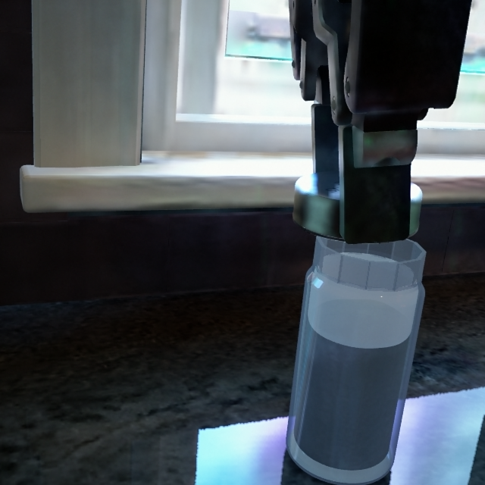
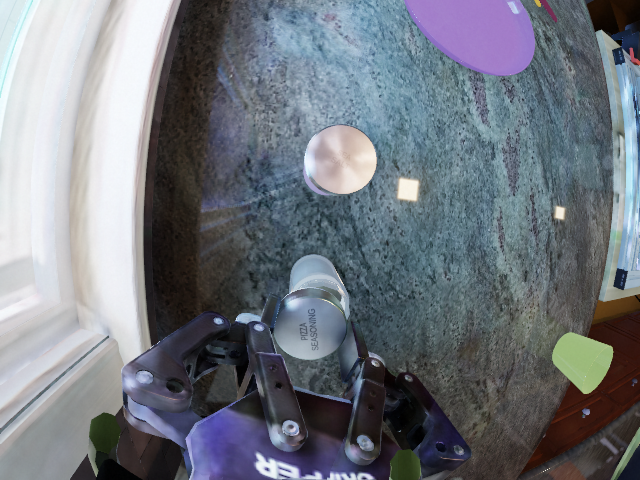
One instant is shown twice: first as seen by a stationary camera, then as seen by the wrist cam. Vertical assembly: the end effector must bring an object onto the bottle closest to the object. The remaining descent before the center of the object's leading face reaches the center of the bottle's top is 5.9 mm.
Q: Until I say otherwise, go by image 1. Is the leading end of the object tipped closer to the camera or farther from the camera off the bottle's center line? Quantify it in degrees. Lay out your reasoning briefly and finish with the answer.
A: If it were straight, the object would be seen about 74° from end-on
It's seen about 72° from end-on
Its rear end leans 74 - 72 = 2° closer to the camera, so its leading end points farther from the camera
=> farther, 2°
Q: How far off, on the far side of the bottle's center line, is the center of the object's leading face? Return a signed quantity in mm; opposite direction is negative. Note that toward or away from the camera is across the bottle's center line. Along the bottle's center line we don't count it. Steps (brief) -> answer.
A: Image 1: leading end at (354, 222), bottle at (370, 244)
Image 2: leading end at (309, 319), bottle at (320, 312)
Let g be the gap along the axis, d the offset away from image 1's camera, and s the offset to the right in image 1
s ≈ -6.7 mm
In image 1 it looks 6.9 mm out along the axis: 0.95 g + 0.3 d = 6.9
In image 2 it looks 3.3 mm out along the axis: 0.39 g - 0.69 d - 0.6 s = 3.3
Solving: g = 5.9 mm, d = 4.4 mm
=> 4.4
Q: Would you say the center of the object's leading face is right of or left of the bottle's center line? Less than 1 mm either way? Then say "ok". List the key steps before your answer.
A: Leading end at (354, 222), bottle at (370, 244)
Gap along the axis ≈ 5.9 mm
Pushed straight on, it lands at (352, 238)
Its miss has a component of 18.9 px left
Scale that way ≈ 2.83 px/mm
Offset = 18.9 / 2.83 = 6.7 mm
=> left
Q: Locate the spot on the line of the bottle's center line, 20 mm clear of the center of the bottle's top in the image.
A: (378, 189)
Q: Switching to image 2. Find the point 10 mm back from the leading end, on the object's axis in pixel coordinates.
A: (310, 327)
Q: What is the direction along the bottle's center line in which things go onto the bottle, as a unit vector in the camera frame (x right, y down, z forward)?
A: [-0.08, -0.15, 0.99]
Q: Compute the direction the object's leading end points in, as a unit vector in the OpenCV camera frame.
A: [-0.08, -0.21, 0.97]
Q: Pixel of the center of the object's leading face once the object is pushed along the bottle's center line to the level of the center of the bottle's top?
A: (309, 316)
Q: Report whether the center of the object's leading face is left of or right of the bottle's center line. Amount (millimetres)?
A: left, 7.9 mm
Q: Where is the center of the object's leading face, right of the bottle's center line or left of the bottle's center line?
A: left
